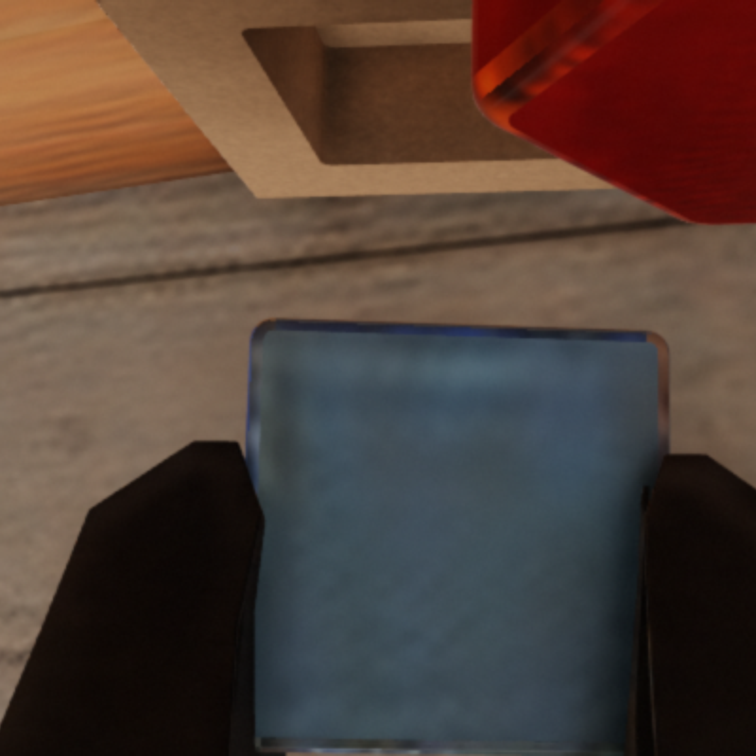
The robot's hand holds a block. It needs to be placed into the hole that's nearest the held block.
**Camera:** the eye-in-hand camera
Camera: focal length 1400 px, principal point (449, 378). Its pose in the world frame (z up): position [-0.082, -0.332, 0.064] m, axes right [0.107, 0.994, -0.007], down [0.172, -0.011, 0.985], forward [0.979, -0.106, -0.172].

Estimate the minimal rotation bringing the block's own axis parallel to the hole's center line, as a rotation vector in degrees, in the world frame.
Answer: [-1, -1, 0]

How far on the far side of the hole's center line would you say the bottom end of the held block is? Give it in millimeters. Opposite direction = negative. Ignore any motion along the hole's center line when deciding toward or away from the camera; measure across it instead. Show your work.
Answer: Leading end at (448, 355), hole at (472, 99)
Gap along the axis ≈ 26.3 mm
Pushed straight in, it lands at (450, 45)
Its miss has a component of 53.8 px toward the camera
Scale that way ≈ 4.41 px/mm
Offset = 53.8 / 4.41 = 12.2 mm
Answer: -12.2

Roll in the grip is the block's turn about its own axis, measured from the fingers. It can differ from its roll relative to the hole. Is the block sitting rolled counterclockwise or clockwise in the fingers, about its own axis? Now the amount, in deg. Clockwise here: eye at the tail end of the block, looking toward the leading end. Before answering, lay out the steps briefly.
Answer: Across its leading end, its midline runs from (262, 349) to (630, 361)
Square in the fingers, that would run from (265, 353) to (633, 358)
So it's rolled about 6° clockwise
Answer: clockwise, 6 deg

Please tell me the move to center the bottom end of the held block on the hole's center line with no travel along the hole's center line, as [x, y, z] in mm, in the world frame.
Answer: [12.3, 0.7, 0.0]

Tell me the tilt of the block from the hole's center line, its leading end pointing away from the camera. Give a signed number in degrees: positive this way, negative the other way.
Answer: -1

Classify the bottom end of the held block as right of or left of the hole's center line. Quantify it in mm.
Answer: left, 1.9 mm

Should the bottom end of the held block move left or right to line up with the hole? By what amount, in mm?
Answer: right, 1.9 mm

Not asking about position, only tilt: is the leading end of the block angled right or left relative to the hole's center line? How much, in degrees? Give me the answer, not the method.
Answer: right, 1 deg

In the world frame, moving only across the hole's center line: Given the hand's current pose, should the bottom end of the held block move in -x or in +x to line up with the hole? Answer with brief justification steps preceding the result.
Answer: Move right ≈ 1.9 mm, along [0.10, 0.99, 0.00]
Move away from the camera ≈ 12.2 mm, along [0.99, -0.10, 0.00]
x: 1.9 × 0.1 + 12.2 × 0.99 = 12.3 mm
Answer: +x

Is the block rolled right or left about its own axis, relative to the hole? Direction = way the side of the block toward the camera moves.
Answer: right
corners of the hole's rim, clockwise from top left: (237, 28), (673, 11), (657, 156), (322, 165)
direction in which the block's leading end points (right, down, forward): [0.02, -0.99, 0.15]
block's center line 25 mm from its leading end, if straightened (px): (446, 674)
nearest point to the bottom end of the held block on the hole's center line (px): (471, 381)
